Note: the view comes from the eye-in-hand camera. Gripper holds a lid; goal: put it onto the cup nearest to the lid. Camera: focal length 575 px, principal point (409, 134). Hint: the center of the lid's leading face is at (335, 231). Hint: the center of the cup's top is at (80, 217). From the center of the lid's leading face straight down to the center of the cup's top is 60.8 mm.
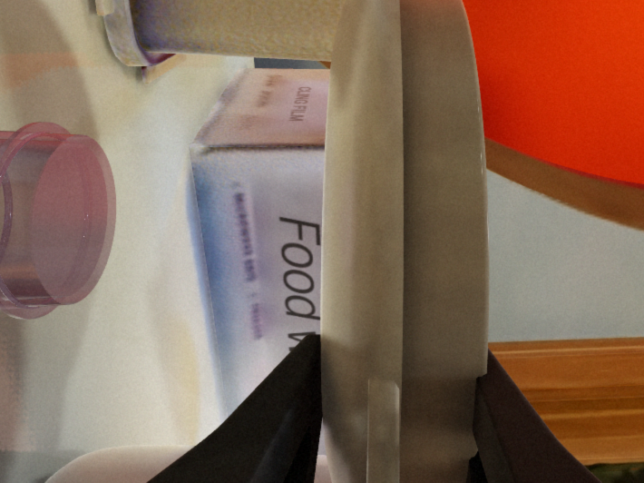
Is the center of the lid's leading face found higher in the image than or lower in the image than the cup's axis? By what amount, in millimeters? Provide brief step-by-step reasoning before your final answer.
Leading end at (335, 231), cup at (80, 217)
Gap along the axis ≈ 60.8 mm
Pushed straight on, it lands at (86, 234)
Its miss has a component of 16.6 px toward the bottom of the picture
Scale that way ≈ 4.19 px/mm
Offset = 16.6 / 4.19 = 4.0 mm
=> lower, 4.0 mm
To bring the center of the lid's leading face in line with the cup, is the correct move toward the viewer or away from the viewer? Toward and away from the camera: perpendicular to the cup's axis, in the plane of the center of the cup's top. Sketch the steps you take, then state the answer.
Leading end at (335, 231), cup at (80, 217)
Gap along the axis ≈ 60.8 mm
Pushed straight on, it lands at (86, 234)
Its miss has a component of 7.1 px away from the viewer
Scale that way ≈ 2.01 px/mm
Offset = 7.1 / 2.01 = 3.5 mm
=> toward
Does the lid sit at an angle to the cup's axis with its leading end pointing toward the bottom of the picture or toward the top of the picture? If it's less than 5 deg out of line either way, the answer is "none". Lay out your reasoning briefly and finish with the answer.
Leading end at (335, 231)
20 mm back along its center line: (414, 231)
If it were straight, that would be at (414, 230)
The difference has a component of 0.9 px toward the bottom of the picture
At about 3.97 px/mm, that's 0.9 / 3.97 = 0.2 mm
Its back end leans asin(0.2 / 20) = 1° that way, so its leading end points toward the top of the picture
=> none
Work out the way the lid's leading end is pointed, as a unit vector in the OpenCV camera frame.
[-1.00, -0.01, -0.08]
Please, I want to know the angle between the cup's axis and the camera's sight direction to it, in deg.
65 deg
